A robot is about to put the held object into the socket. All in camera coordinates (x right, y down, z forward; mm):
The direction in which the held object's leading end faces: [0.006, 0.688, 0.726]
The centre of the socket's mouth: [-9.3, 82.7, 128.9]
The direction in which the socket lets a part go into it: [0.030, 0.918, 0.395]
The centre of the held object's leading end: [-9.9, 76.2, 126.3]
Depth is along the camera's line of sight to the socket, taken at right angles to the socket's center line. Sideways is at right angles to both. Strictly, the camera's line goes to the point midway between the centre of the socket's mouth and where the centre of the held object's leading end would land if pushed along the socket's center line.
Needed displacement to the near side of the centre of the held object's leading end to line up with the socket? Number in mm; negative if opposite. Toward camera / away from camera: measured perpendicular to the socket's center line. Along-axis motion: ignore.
0
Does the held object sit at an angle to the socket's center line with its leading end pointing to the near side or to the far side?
Far side
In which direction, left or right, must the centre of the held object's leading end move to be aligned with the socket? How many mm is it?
0 mm
